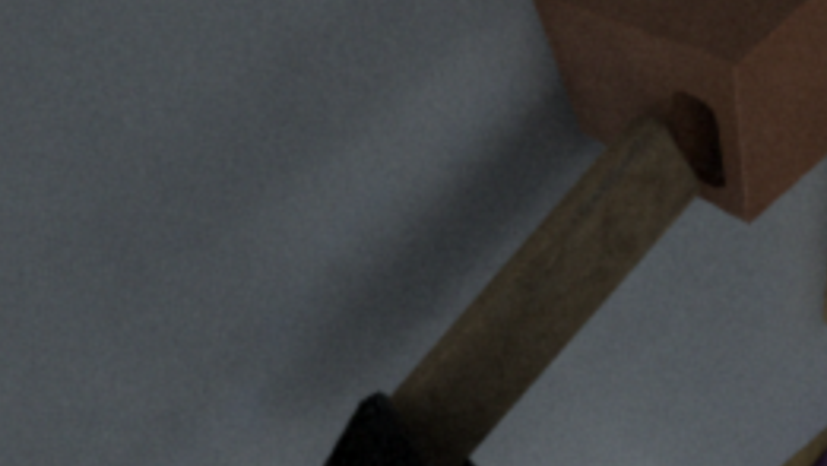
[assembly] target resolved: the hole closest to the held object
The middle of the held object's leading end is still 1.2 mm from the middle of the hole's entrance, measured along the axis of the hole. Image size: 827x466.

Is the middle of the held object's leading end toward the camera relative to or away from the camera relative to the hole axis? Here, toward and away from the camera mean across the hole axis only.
away
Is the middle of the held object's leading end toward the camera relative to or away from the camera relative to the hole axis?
away
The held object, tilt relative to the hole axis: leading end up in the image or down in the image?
up
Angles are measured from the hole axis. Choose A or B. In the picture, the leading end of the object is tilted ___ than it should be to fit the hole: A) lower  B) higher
B
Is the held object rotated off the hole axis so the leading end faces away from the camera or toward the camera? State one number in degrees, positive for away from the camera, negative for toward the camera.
2
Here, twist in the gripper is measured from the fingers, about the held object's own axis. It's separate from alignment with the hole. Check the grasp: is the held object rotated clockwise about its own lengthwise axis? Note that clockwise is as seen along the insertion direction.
no
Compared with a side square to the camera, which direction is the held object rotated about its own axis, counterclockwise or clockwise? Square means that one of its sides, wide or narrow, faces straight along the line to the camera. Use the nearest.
clockwise
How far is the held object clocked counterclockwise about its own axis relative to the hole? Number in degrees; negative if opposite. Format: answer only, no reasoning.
20
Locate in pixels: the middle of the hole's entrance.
(699, 142)
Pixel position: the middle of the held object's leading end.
(668, 153)
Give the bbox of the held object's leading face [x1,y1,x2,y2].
[633, 112, 703, 191]
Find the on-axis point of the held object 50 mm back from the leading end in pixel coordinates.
(525, 318)
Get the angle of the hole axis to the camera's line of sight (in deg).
64°
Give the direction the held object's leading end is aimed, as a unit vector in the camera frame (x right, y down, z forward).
[0.66, -0.75, -0.02]
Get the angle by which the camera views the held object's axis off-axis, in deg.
64°
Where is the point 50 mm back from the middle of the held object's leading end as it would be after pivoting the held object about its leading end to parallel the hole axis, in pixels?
(505, 300)
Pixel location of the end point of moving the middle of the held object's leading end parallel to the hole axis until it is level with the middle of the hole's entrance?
(672, 149)
